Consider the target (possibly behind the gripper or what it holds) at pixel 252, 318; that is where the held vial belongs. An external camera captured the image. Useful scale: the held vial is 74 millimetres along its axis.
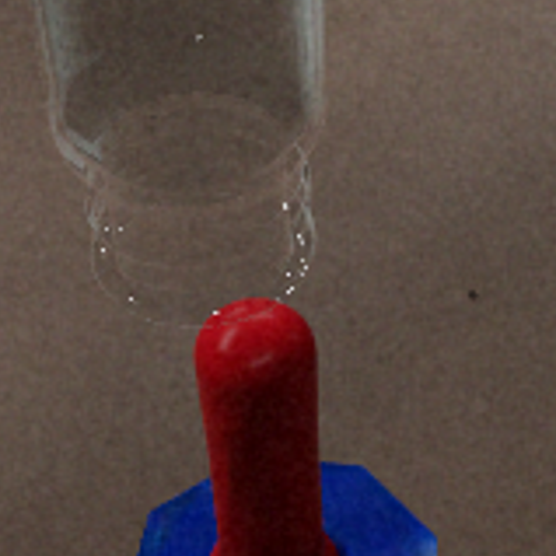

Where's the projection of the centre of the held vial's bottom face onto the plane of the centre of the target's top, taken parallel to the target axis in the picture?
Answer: (205, 263)
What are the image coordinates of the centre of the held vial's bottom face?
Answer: (204, 254)
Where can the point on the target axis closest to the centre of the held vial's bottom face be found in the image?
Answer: (251, 309)
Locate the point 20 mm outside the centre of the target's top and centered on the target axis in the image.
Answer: (239, 163)
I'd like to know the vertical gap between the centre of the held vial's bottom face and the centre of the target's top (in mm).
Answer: 1 mm
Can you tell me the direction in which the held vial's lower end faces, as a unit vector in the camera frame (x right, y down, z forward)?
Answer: [0.04, 0.72, 0.70]
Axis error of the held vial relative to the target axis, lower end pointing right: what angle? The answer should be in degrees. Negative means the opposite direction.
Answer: 0
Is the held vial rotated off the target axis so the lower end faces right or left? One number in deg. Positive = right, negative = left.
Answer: 0
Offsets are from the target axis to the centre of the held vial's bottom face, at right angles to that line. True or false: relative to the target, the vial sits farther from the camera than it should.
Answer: True
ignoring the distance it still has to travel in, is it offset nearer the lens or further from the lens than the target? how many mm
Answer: further from the lens, 9 mm
